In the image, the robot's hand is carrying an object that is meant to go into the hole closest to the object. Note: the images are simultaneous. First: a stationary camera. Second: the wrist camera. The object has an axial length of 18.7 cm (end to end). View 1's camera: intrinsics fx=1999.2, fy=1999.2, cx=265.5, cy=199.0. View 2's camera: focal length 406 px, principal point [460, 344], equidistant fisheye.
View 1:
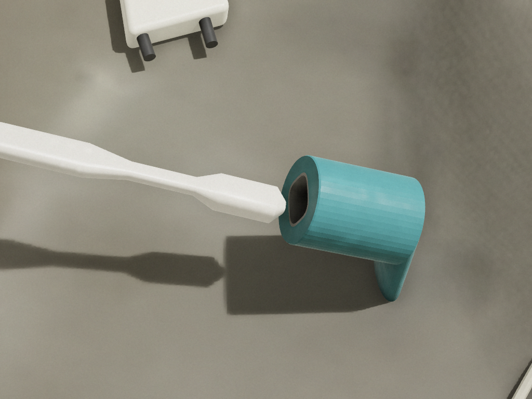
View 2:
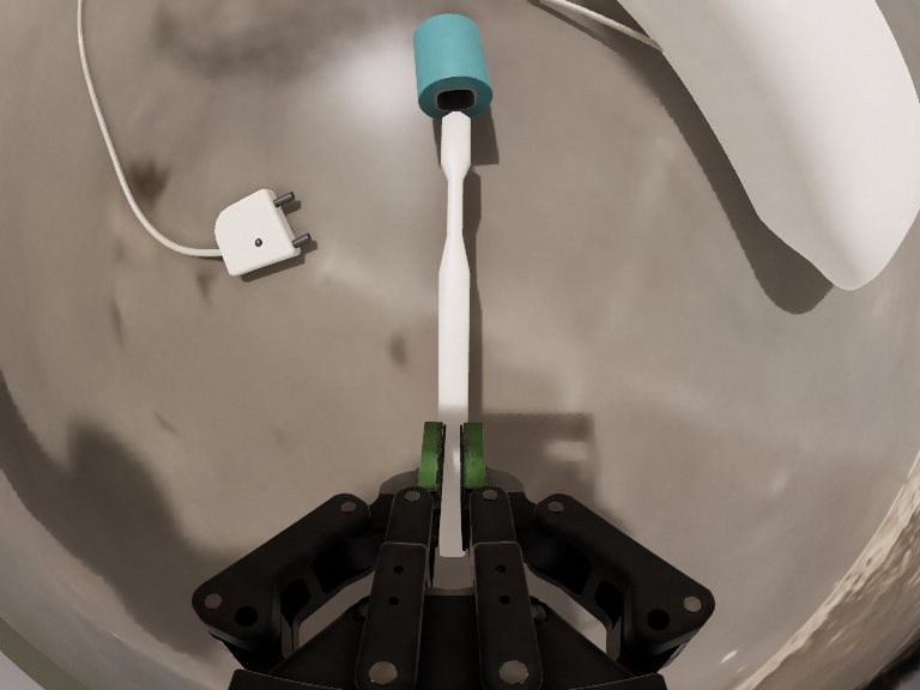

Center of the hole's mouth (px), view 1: [298, 199]
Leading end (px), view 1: [283, 207]
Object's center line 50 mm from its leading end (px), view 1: [143, 174]
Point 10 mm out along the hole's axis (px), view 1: [271, 194]
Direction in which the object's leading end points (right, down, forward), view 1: [0.94, 0.23, 0.24]
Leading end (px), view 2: [456, 113]
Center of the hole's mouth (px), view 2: [455, 100]
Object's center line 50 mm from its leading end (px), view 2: [454, 223]
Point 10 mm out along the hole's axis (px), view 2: [458, 118]
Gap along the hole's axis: 2.0 mm
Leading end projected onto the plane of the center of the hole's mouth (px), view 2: [455, 110]
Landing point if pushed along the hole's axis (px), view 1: [289, 208]
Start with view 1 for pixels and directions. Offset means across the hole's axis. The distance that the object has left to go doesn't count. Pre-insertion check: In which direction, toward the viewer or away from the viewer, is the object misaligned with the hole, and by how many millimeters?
Away from the viewer, 6.1 mm
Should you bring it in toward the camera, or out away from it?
In toward the camera
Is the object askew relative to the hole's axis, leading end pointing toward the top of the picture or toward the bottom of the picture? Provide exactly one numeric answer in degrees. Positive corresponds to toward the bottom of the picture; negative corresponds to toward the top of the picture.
+2
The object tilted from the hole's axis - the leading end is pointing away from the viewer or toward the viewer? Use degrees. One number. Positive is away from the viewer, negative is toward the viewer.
-9
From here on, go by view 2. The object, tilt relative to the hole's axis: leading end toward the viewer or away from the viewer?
Toward
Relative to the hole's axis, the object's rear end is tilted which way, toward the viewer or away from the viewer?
Away
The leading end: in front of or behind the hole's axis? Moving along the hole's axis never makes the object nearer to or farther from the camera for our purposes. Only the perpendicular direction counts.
Behind
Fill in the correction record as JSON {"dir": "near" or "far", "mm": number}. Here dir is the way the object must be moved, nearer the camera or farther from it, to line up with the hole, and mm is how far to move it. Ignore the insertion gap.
{"dir": "near", "mm": 7.1}
